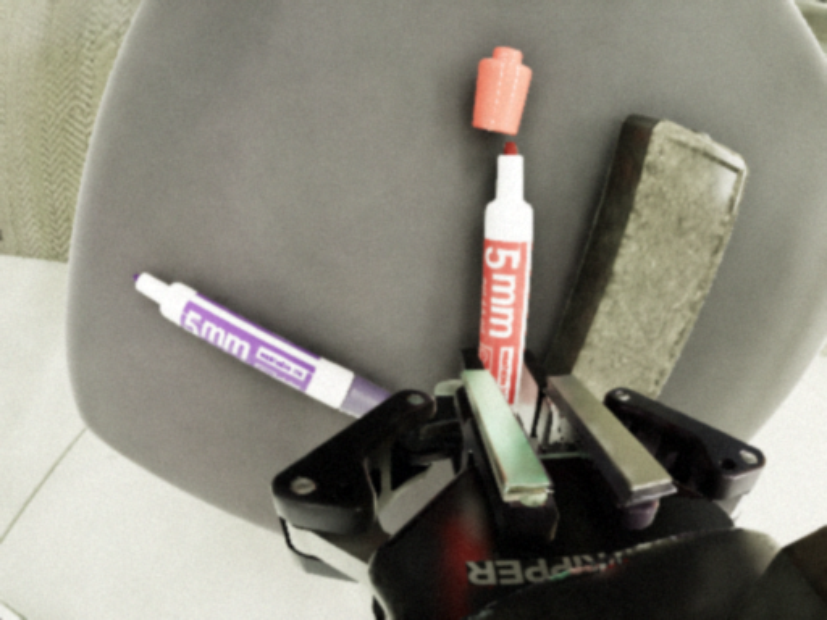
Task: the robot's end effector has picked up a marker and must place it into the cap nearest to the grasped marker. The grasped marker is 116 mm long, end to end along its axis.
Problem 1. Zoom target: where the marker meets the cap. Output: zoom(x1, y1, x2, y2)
zoom(460, 80, 630, 250)
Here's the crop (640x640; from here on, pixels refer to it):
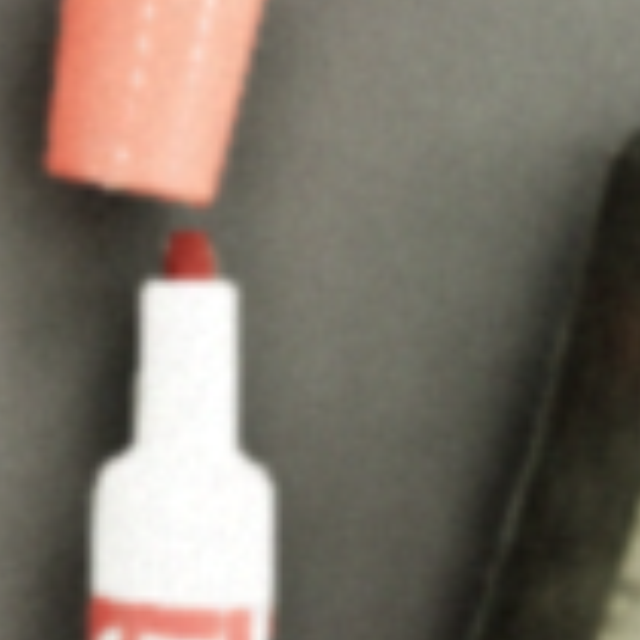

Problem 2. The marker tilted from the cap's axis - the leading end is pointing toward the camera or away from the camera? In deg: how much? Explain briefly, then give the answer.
If it were straight, the marker would be seen about 90° from end-on
It's seen about 84° from end-on
Its rear end leans 90 - 84 = 6° toward the camera, so its leading end points away from the camera
Answer: away, 6°

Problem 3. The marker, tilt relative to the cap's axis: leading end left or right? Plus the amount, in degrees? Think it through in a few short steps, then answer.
Leading end at (189, 230)
30 mm back along its center line: (183, 542)
If it were straight, that would be at (128, 529)
The difference has a component of 55.3 px right
At about 10.28 px/mm, that's 55.3 / 10.28 = 5.4 mm
Its rear end leans asin(5.4 / 30) = 10° that way, so its leading end points left
Answer: left, 10°

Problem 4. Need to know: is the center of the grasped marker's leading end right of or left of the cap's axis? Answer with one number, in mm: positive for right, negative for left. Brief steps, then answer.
Leading end at (189, 230), cap at (128, 188)
Gap along the axis ≈ 2.7 mm
Pushed straight in, it lands at (194, 203)
Its miss has a component of 67.8 px right
Scale that way ≈ 10.77 px/mm
Offset = 67.8 / 10.77 = 6.3 mm
Answer: +6.3

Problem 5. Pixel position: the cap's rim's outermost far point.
(129, 190)

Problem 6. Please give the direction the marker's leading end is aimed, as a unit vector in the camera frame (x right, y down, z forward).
[-0.01, -0.95, -0.31]

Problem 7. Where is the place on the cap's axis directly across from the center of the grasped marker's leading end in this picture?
(122, 216)
